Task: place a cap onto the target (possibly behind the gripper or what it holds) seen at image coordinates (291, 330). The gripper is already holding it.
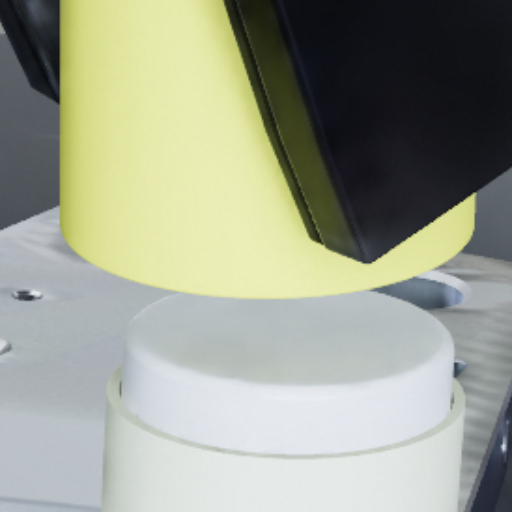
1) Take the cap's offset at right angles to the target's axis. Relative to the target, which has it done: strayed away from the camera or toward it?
toward

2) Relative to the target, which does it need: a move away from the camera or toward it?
away

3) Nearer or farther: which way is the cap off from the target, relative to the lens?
Nearer

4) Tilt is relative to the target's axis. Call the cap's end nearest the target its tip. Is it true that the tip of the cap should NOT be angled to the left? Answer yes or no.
no

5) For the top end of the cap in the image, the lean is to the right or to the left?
left

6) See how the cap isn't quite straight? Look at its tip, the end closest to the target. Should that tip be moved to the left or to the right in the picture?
Left

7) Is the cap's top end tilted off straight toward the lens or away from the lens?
Toward the lens, 3 degrees.

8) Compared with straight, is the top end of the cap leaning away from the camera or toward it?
Toward

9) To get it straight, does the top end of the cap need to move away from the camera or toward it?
Away

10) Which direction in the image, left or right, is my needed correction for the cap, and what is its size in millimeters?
Right, 2 mm

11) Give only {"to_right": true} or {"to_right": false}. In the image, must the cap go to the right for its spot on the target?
{"to_right": true}
